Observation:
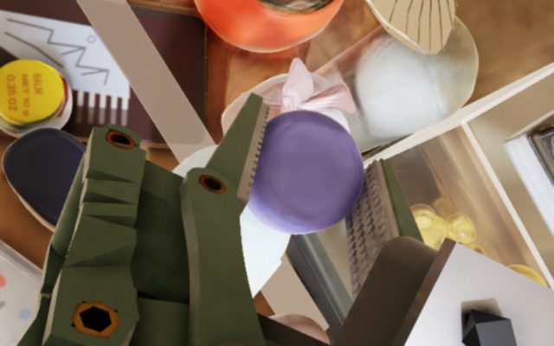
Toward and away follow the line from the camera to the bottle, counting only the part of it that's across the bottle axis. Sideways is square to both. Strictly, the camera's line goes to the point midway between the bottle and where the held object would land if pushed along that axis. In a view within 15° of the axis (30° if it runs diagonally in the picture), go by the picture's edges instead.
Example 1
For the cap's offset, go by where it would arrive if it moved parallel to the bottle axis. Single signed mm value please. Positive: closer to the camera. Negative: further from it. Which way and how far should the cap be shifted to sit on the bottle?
4.3
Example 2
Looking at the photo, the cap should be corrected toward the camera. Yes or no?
Yes
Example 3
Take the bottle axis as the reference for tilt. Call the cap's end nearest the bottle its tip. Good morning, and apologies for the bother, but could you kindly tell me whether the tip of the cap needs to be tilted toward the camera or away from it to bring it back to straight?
Toward
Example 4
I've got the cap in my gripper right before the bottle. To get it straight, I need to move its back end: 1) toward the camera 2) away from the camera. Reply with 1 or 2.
2
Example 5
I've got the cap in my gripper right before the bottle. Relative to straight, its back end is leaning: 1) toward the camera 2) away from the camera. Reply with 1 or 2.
1
